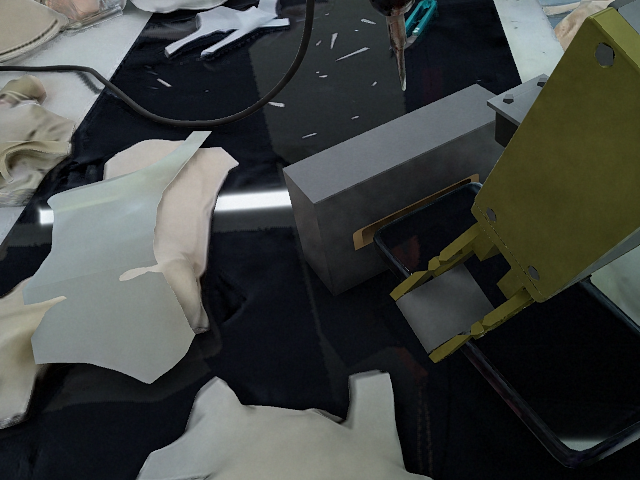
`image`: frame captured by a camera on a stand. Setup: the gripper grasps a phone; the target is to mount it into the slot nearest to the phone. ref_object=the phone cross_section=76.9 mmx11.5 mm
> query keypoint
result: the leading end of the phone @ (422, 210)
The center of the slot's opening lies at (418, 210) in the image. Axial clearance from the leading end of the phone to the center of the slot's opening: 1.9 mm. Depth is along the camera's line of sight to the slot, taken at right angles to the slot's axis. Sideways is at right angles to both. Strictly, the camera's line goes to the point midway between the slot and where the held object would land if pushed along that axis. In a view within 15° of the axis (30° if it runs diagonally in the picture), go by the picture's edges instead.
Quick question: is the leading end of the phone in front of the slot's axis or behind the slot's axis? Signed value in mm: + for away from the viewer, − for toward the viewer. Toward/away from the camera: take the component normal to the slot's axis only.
1

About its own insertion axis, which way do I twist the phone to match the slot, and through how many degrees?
Clockwise, through 2 degrees.

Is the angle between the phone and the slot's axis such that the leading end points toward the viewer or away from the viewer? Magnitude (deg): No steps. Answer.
toward, 4 degrees

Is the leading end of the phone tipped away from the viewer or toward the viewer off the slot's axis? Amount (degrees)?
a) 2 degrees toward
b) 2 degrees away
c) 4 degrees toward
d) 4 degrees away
c

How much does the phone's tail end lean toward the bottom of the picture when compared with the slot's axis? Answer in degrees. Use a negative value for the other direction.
3

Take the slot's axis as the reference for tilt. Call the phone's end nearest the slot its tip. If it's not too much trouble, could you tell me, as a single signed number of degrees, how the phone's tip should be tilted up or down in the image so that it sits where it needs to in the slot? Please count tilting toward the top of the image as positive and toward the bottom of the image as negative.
-3°

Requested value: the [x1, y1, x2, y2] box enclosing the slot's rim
[361, 176, 471, 245]

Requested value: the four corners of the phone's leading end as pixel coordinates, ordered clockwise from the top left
(372, 229), (470, 179), (469, 192), (374, 242)

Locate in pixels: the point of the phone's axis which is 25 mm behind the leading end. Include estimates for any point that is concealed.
(448, 235)

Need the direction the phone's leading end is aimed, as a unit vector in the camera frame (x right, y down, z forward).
[-0.47, -0.61, 0.64]

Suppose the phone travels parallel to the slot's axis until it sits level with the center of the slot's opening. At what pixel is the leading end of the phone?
(421, 208)

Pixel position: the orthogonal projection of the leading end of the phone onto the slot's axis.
(420, 212)

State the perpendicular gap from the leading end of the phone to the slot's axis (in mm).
2 mm
